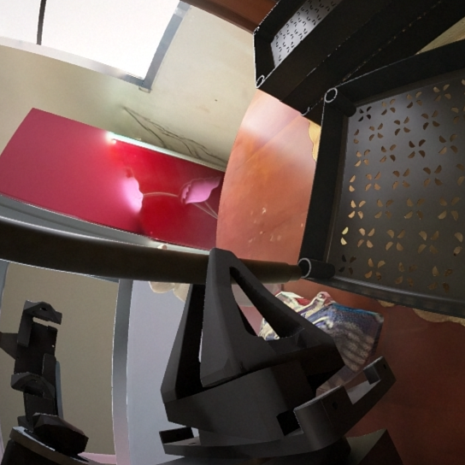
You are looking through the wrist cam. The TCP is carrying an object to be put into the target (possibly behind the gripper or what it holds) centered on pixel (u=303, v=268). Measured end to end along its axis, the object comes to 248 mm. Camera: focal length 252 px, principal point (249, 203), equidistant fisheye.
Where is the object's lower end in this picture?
(295, 273)
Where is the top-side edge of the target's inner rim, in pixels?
(304, 259)
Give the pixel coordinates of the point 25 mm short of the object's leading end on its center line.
(276, 272)
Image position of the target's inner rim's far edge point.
(297, 267)
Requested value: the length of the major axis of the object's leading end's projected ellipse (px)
17
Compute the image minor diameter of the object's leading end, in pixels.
14
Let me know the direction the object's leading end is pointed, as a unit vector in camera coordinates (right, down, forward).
[0.69, 0.22, 0.69]
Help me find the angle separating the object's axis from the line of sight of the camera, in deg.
33
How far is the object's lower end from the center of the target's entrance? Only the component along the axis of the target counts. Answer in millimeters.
9.6 mm
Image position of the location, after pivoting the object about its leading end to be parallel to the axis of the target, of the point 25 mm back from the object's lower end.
(271, 269)
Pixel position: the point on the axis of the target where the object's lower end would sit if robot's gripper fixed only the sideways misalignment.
(295, 266)
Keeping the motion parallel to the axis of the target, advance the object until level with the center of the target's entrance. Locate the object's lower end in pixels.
(303, 274)
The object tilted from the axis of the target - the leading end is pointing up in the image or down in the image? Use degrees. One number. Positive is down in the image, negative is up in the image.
-4
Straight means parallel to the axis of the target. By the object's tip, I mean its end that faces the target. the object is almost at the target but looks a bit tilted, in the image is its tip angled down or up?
its tip is angled up.
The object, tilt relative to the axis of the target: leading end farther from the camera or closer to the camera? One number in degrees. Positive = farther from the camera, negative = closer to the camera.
14
